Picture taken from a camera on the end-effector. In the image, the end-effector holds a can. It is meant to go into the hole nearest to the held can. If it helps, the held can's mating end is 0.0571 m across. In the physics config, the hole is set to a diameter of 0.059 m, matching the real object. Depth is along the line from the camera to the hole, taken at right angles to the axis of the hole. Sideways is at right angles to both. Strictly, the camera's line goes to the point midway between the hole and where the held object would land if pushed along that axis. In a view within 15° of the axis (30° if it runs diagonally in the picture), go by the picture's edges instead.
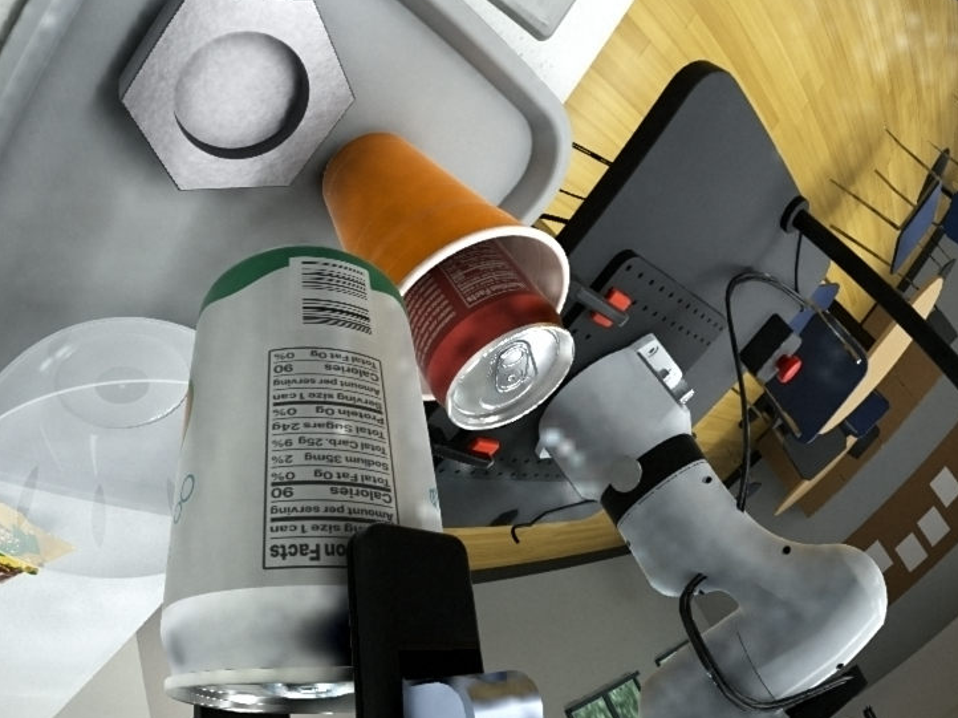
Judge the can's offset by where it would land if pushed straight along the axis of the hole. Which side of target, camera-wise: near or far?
Far.

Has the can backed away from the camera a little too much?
Yes

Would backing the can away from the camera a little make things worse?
Yes

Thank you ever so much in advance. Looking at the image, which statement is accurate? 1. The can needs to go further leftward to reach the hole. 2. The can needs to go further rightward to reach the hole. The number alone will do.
2

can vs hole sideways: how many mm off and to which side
11.4 mm, left

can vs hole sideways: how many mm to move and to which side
11.4 mm, right

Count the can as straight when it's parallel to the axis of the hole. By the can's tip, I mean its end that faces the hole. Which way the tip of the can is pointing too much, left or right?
It points too much to the right.

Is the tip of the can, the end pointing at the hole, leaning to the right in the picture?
Yes

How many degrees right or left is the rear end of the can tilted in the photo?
15.4° left.
